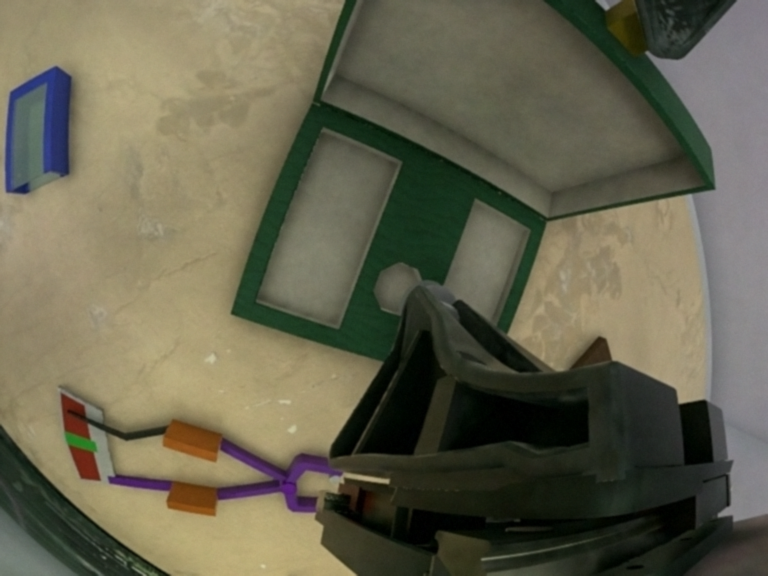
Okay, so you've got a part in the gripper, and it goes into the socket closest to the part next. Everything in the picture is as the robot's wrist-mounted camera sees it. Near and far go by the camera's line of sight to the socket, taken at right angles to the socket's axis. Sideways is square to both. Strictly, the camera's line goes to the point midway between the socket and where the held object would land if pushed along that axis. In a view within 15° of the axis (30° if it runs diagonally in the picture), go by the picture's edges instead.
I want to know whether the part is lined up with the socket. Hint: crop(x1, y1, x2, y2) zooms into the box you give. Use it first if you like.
crop(340, 220, 470, 350)
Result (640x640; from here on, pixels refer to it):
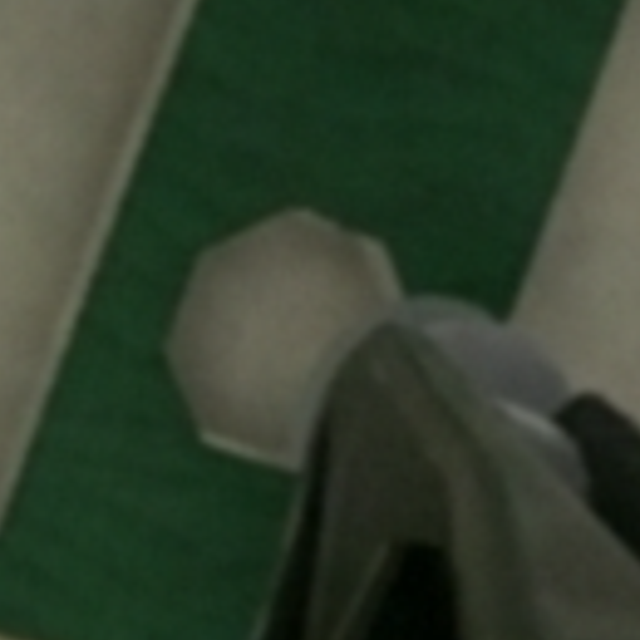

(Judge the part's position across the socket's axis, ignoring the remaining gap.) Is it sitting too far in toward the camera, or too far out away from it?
Too far out away from it

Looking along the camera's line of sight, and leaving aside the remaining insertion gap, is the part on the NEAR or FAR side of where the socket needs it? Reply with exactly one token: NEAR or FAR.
FAR

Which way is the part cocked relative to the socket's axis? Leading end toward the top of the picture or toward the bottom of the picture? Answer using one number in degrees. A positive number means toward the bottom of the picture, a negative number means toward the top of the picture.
-5
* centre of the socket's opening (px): x=296, y=343
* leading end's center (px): x=415, y=421
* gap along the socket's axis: 30.8 mm
